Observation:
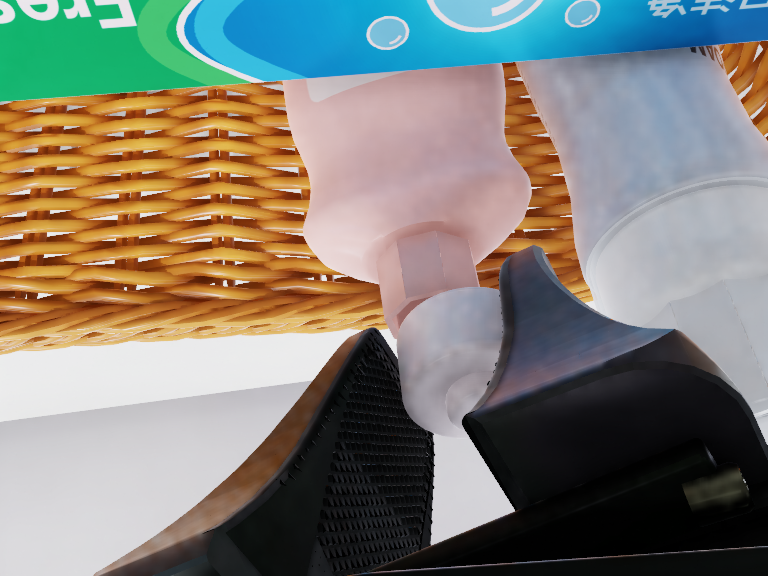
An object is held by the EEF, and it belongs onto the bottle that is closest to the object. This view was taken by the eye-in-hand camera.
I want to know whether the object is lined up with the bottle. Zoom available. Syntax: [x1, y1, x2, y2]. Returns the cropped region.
[330, 170, 590, 430]
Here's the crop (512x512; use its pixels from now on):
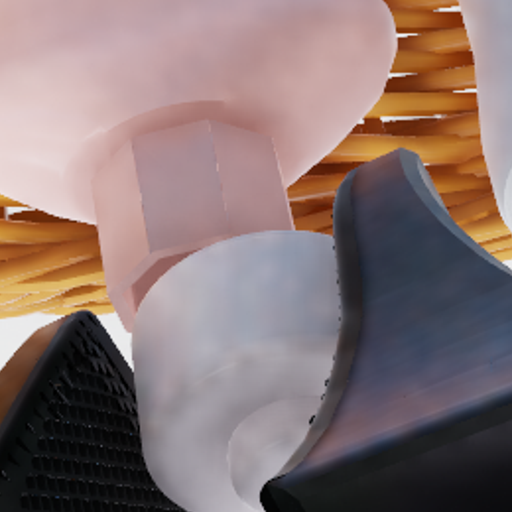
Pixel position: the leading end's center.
(266, 323)
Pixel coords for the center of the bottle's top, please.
(207, 291)
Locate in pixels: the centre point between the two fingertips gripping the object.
(270, 335)
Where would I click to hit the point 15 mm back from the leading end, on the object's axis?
(291, 450)
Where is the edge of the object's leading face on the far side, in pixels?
(281, 410)
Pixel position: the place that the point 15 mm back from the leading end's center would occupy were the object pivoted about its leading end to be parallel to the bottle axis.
(296, 470)
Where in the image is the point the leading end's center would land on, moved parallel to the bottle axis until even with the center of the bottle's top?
(251, 248)
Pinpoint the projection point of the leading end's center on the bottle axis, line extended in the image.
(221, 365)
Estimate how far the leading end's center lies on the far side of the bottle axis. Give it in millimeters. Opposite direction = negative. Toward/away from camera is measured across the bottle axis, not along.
-6
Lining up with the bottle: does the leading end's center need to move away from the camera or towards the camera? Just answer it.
away
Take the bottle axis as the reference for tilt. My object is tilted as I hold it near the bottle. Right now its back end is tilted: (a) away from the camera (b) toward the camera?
b
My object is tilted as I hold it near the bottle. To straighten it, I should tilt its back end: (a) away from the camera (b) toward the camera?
a
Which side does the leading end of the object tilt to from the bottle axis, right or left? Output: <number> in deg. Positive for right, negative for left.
1
